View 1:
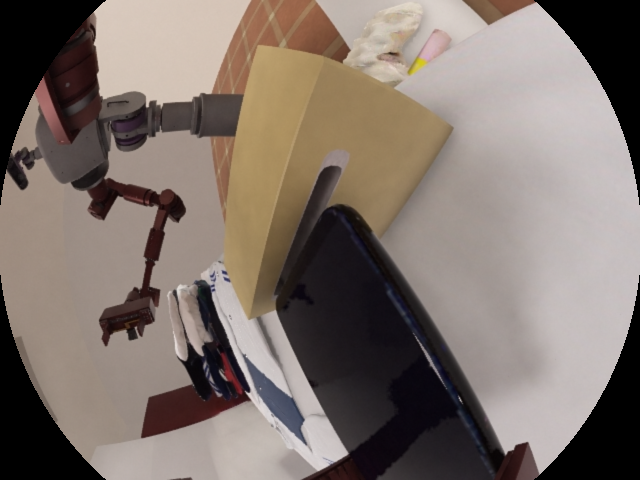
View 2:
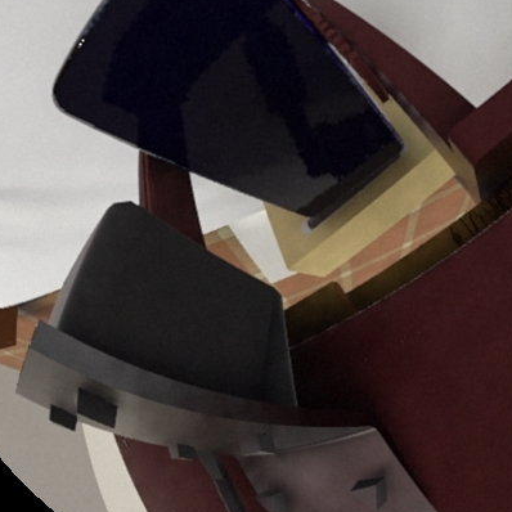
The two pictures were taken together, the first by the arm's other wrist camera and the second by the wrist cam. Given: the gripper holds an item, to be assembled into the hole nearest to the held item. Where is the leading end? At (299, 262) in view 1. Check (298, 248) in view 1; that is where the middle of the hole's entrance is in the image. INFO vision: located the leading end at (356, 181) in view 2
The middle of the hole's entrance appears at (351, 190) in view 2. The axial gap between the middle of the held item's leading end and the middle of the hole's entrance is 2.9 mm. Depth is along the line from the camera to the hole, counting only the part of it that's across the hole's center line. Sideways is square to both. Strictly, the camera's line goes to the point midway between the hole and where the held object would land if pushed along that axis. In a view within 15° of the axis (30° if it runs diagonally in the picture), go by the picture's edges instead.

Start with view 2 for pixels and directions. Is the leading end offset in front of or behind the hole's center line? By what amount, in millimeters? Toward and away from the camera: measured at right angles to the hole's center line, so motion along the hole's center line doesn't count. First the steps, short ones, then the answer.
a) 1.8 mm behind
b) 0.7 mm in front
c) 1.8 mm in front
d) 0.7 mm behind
View 2: leading end at (356, 181), hole at (351, 190)
View 1: leading end at (299, 262), hole at (298, 248)
Let g be the gap along the axis, d the offset away from view 2's camera, and s the offset downward in view 2
s ≈ -5.8 mm
In view 2 it looks 0.2 mm out along the axis: 0.6 g + 0.8 d + 0.02 s = 0.2
In view 1 it looks 5.0 mm out along the axis: 0.88 g + 0.13 d - 0.46 s = 5.0
Solving: g = 2.9 mm, d = -1.8 mm
=> c
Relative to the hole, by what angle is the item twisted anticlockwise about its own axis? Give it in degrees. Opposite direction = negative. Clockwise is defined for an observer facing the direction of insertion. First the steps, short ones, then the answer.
Across its leading end, its midline runs from (315, 212) to (400, 148)
Matched to the hole, that would run from (315, 214) to (399, 146)
So it's rolled about 2° clockwise
=> -2
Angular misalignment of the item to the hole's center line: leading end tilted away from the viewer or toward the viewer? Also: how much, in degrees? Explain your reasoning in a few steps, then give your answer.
Leading end at (356, 181)
50 mm back along its center line: (312, 151)
If it were straight, that would be at (305, 146)
The difference has a component of 7.8 px toward the viewer
At about 1.41 px/mm, that's 7.8 / 1.41 = 5.5 mm
Its rear end leans asin(5.5 / 50) = 6° that way, so its leading end points away from the viewer
=> 6° away
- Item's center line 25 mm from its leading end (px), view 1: (326, 316)
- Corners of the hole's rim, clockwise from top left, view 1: (322, 165), (344, 165), (287, 291), (272, 297)
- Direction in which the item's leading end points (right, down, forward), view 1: [-0.44, -0.76, 0.49]
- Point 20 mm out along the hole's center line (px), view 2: (333, 178)
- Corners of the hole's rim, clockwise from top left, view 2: (305, 221), (395, 145), (402, 155), (310, 231)
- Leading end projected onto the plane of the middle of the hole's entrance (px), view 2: (359, 183)
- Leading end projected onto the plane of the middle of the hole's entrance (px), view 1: (295, 257)
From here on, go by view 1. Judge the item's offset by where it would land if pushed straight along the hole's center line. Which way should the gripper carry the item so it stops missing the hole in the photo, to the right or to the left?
It should carry it to the right.
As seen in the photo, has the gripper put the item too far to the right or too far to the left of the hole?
It has put it too far to the left.
